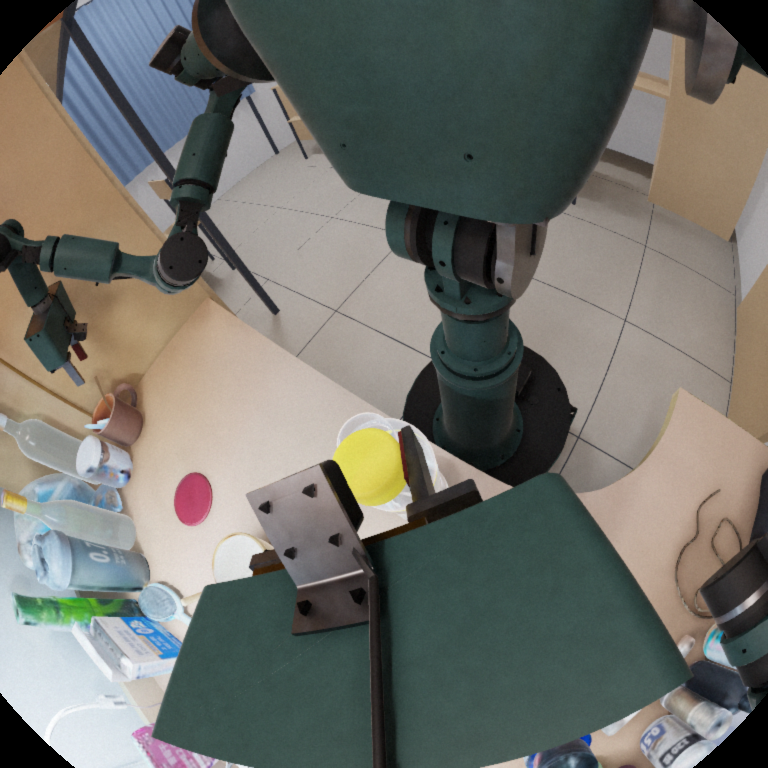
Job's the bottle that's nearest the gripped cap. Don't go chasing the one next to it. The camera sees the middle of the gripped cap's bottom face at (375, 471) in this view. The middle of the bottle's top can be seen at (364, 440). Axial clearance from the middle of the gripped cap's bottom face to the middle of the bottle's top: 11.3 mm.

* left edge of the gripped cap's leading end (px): (343, 474)
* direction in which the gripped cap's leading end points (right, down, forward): [0.36, 0.53, 0.77]
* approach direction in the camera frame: [0.25, 0.45, 0.86]
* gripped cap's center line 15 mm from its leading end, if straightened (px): (367, 465)

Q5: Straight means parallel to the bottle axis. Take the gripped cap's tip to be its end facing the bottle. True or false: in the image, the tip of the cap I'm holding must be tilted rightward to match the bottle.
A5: False

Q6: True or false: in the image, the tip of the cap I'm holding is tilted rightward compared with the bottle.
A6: True

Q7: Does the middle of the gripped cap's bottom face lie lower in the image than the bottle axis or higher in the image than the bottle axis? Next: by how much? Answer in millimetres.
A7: lower, 22.8 mm
